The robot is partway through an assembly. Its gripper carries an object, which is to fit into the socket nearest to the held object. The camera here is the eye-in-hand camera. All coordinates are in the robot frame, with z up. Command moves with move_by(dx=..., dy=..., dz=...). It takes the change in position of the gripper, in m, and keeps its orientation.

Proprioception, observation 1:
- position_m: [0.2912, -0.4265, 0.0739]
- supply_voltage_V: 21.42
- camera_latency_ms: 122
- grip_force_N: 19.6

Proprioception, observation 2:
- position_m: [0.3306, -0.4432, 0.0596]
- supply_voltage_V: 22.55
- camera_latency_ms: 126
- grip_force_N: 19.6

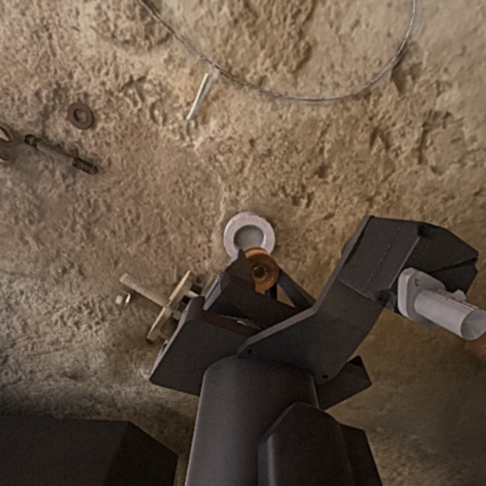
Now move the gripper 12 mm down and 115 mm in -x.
move_by(dx=-0.1150, dy=0.0000, dz=-0.0120)

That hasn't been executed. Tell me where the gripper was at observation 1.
[0.2912, -0.4265, 0.0739]
